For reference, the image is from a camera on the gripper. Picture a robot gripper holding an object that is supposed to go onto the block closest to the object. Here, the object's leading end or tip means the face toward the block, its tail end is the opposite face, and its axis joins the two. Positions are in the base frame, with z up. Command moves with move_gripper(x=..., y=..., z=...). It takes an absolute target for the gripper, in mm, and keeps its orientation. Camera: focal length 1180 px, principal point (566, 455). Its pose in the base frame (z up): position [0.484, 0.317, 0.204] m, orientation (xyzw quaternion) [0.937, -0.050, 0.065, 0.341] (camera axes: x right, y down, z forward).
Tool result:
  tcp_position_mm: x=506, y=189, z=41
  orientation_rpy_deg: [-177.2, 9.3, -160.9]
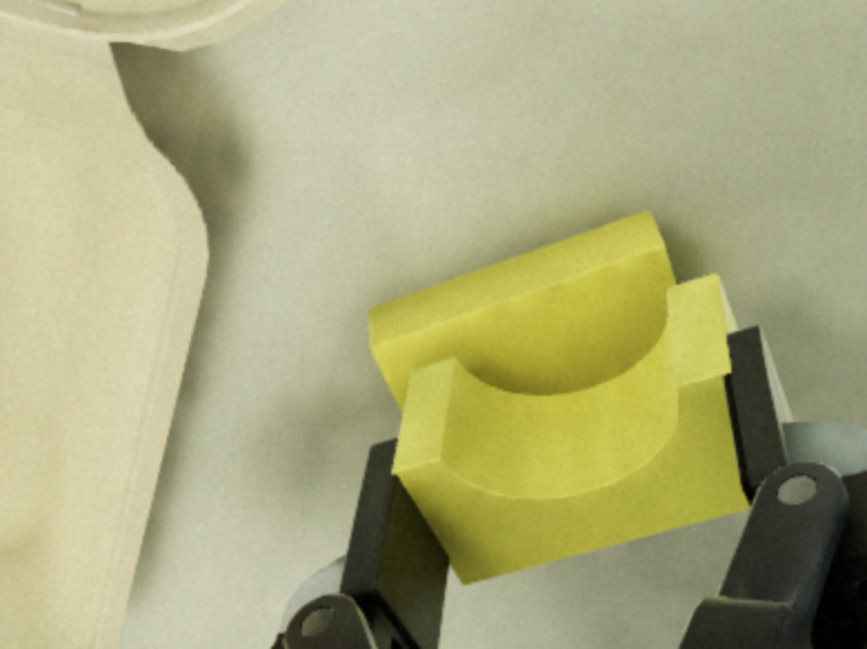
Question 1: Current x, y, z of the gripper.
x=506, y=189, z=41
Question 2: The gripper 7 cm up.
move_gripper(x=506, y=189, z=111)
